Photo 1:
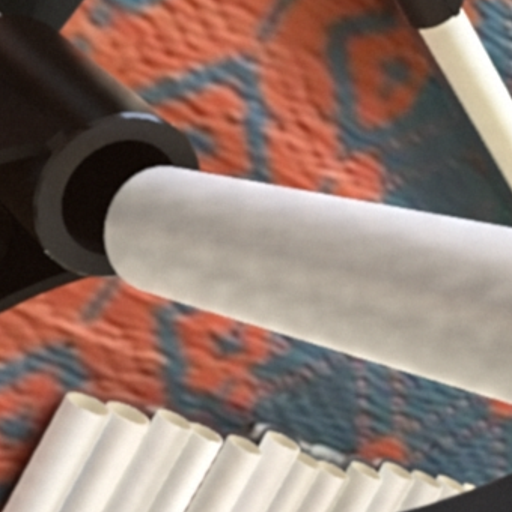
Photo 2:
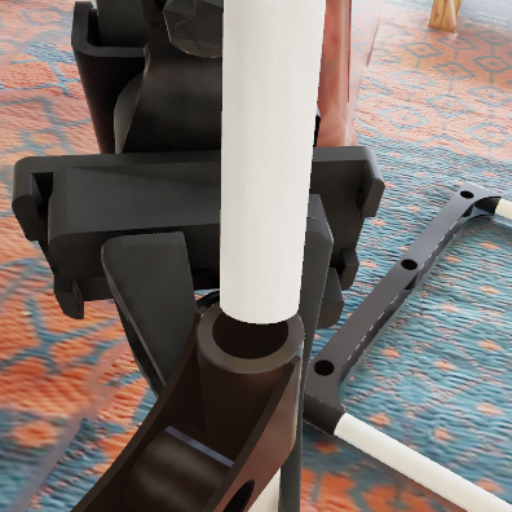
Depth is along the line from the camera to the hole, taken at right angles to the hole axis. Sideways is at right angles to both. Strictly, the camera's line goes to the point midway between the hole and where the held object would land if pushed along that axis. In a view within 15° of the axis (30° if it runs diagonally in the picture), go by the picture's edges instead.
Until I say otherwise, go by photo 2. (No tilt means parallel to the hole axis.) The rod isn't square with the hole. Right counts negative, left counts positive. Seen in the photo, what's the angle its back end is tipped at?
-2°
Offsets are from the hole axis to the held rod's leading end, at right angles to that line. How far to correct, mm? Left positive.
1.5 mm
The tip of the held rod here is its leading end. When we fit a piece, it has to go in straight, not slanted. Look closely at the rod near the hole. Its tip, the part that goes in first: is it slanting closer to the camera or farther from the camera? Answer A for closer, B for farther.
A
